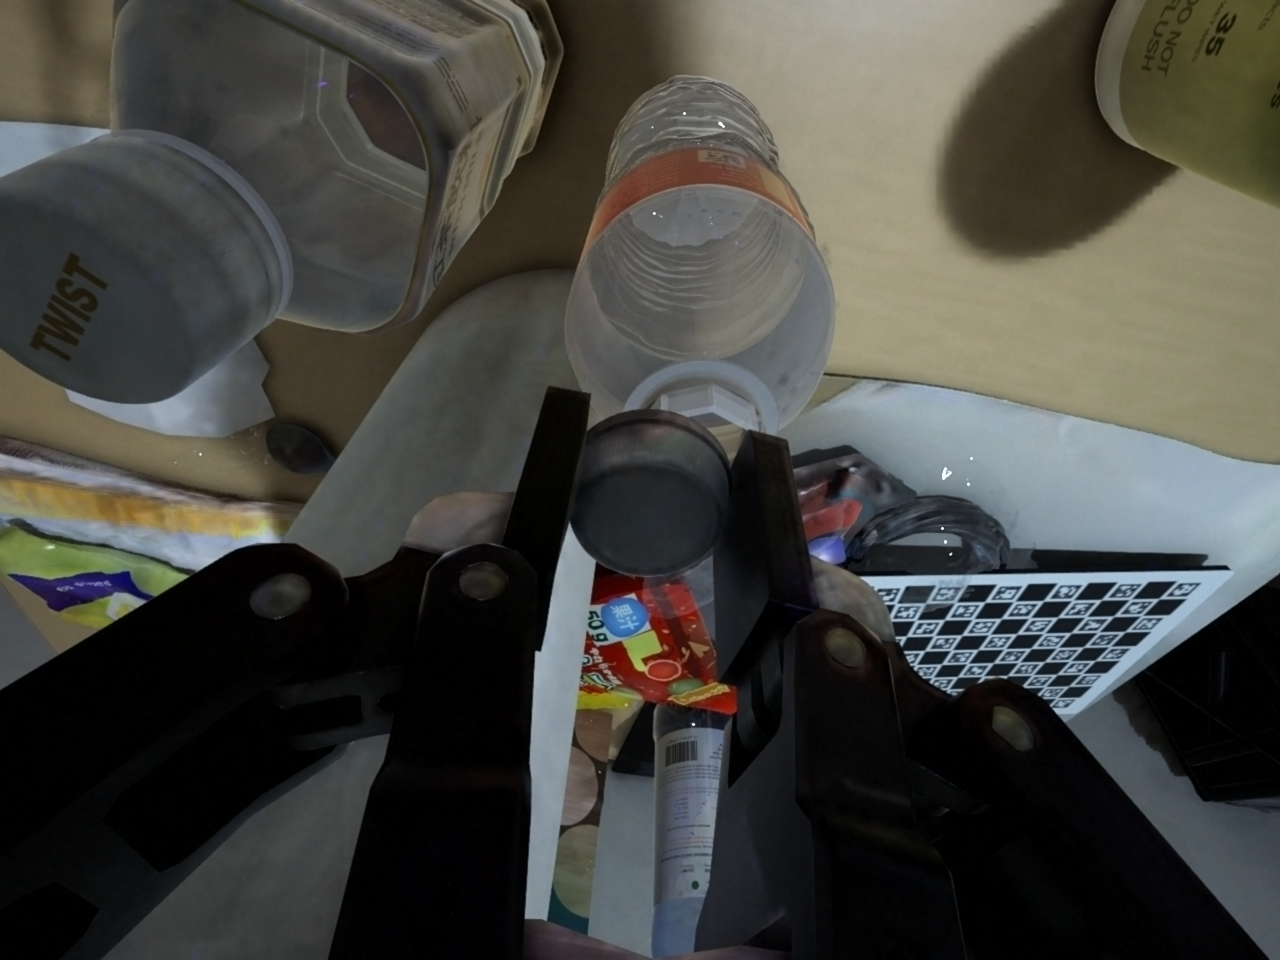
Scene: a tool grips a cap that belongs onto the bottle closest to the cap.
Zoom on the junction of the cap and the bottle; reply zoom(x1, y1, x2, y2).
zoom(480, 280, 860, 660)
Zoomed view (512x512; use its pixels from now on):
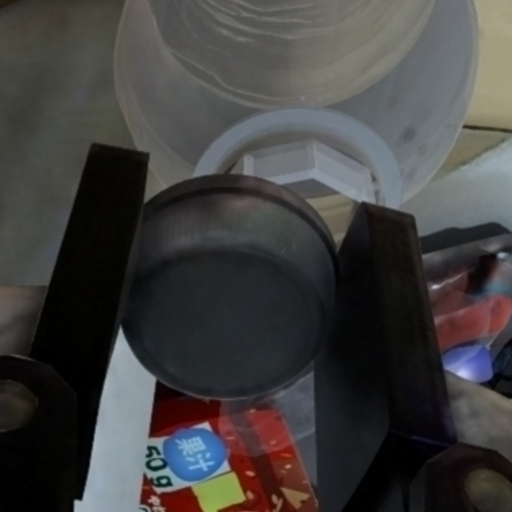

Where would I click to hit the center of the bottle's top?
[296, 242]

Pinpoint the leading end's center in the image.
[227, 271]

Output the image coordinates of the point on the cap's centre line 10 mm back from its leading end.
[225, 320]

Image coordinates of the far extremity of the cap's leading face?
[229, 354]

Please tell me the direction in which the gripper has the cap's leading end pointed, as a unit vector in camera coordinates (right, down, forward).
[0.03, -0.60, 0.80]

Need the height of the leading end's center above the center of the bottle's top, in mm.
6.5

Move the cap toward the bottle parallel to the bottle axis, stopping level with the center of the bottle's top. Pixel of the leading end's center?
[228, 240]

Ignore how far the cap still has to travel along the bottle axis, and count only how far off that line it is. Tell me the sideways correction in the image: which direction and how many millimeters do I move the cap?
Right, 9.4 mm

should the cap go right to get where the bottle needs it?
yes

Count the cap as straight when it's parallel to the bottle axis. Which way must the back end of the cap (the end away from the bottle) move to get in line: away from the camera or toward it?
Away from the camera

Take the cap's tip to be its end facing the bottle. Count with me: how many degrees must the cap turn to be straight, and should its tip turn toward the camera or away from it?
4.7 degrees, toward the camera.
